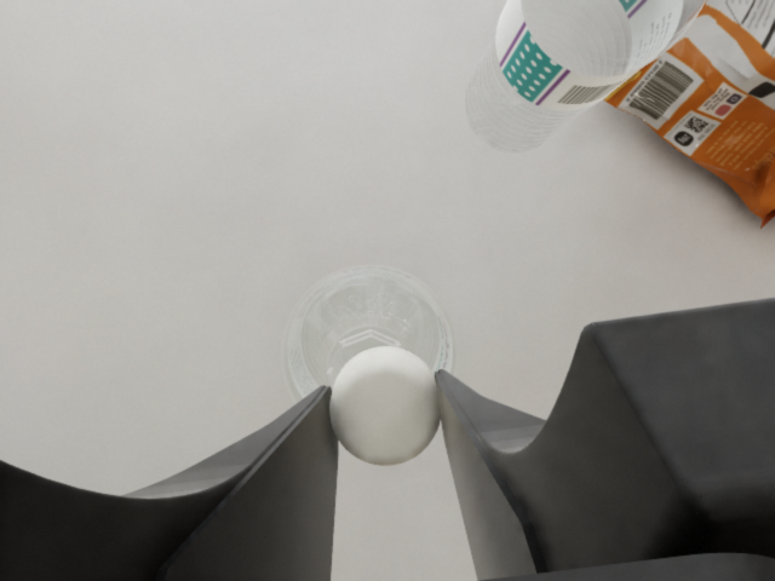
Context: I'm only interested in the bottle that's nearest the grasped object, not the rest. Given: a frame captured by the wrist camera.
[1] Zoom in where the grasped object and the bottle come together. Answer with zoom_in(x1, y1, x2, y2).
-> zoom_in(250, 280, 510, 540)
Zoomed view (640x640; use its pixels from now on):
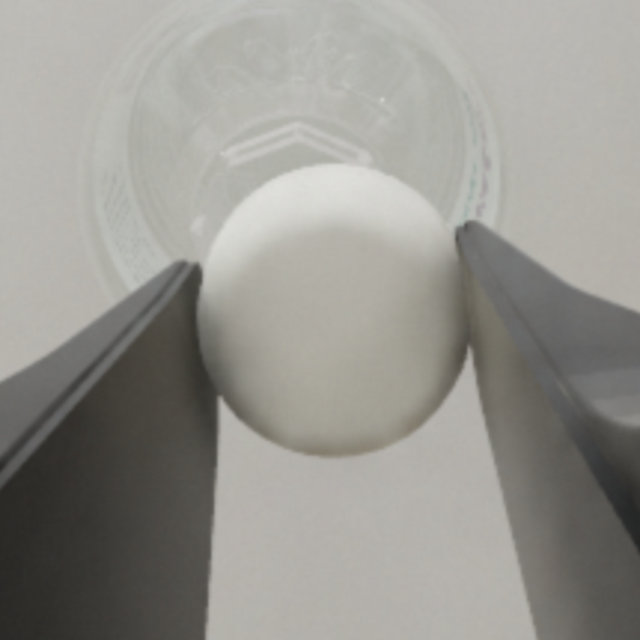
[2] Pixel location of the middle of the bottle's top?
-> (296,233)
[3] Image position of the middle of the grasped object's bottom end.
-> (335,293)
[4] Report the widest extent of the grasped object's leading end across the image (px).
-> 263 px
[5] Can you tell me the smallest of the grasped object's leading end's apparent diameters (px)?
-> 255 px
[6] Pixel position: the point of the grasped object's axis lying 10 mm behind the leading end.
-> (333,323)
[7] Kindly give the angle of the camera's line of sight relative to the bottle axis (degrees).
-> 10.0°
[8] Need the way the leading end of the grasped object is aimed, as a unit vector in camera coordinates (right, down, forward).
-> [0.02, -0.10, 0.99]
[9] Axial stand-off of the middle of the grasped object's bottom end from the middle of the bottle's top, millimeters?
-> Hard to tell when looking along the axis: probably 0 to 15 mm. A look from the side would settle it.
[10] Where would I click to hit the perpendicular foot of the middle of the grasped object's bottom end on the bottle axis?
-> (296,239)
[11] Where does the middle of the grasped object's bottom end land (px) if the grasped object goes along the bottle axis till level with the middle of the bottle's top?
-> (334,286)
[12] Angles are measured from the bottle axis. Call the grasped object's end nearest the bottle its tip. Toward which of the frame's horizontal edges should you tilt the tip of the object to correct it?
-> Toward the bottom edge
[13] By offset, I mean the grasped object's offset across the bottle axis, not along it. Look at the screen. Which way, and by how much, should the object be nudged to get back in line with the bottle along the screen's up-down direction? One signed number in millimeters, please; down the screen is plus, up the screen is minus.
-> -5.9 mm
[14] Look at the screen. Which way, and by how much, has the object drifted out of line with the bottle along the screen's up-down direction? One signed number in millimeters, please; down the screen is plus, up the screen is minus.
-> +5.9 mm
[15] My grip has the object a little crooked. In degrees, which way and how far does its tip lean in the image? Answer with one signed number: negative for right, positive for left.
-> -2.5°
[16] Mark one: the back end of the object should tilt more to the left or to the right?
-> right
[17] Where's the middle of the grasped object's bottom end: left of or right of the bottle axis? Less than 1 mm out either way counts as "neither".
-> right
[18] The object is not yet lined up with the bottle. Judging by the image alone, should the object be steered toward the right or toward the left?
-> Toward the left
